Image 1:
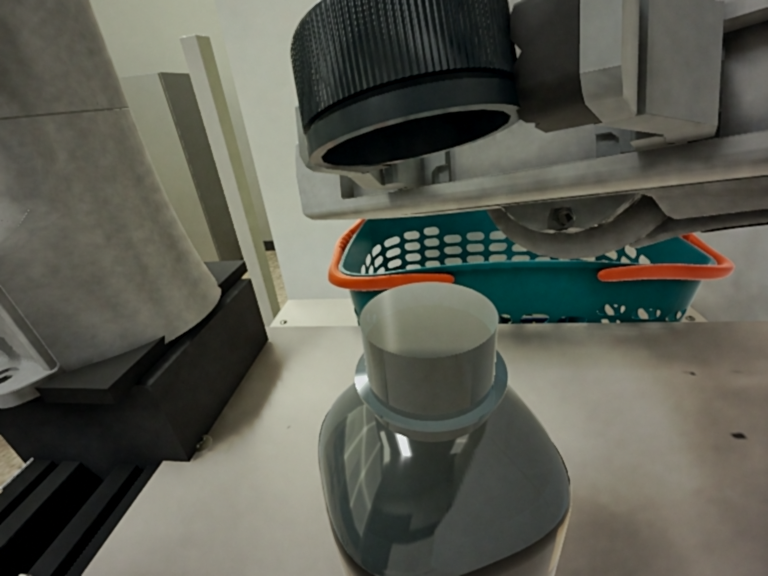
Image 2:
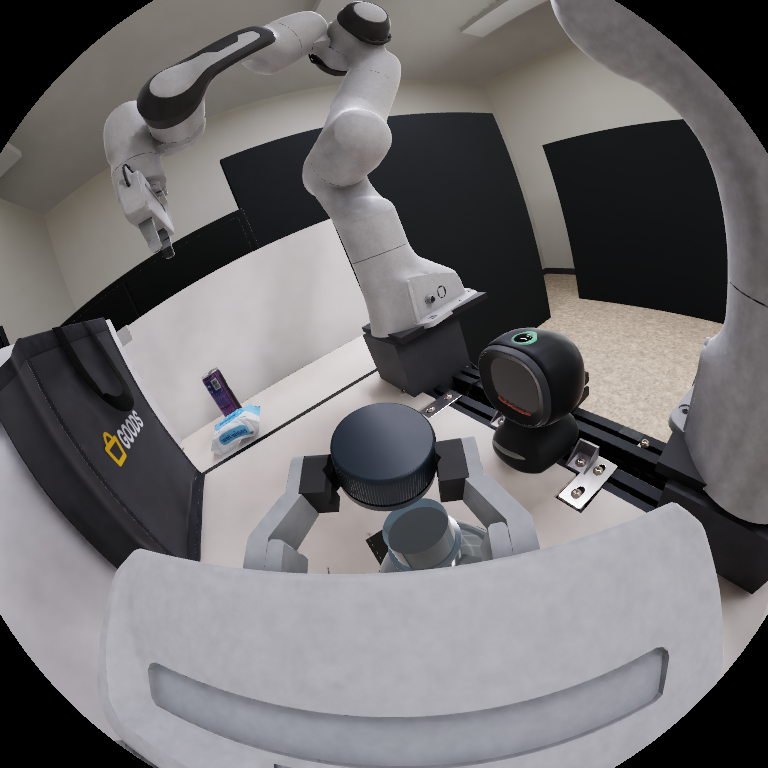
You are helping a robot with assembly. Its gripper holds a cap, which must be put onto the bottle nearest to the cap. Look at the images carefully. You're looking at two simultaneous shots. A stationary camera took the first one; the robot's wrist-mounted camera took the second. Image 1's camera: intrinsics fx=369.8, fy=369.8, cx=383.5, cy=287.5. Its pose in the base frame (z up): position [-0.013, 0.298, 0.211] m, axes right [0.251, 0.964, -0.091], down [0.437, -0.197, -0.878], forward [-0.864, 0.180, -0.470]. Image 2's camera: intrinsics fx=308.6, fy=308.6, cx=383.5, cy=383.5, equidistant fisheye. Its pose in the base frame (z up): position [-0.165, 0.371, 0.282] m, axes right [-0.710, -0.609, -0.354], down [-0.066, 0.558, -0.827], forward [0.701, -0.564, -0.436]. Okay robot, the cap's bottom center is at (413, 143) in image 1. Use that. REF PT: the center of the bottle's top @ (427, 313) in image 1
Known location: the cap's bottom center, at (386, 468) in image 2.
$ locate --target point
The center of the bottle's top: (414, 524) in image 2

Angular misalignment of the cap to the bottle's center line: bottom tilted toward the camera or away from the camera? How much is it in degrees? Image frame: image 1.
Toward, 17°

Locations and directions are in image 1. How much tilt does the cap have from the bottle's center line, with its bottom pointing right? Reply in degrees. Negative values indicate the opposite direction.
7

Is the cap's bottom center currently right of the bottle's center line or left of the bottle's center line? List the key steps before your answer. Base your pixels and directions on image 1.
Bottom at (413, 143), bottle at (427, 313)
Gap along the axis ≈ 38.6 mm
Pushed straight on, it lands at (422, 317)
Its miss has a component of 5.0 px left
Scale that way ≈ 4.23 px/mm
Offset = 5.0 / 4.23 = 1.2 mm
So: Left
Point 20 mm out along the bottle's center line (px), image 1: (423, 234)
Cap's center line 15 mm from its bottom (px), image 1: (398, 57)
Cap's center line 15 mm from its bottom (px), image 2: (383, 444)
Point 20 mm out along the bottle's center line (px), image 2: (401, 499)
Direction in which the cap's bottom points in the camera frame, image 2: [0.09, 0.78, 0.62]
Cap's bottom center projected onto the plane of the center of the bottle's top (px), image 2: (414, 521)

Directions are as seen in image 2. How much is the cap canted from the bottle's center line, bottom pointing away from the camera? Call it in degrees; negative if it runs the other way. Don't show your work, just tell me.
15
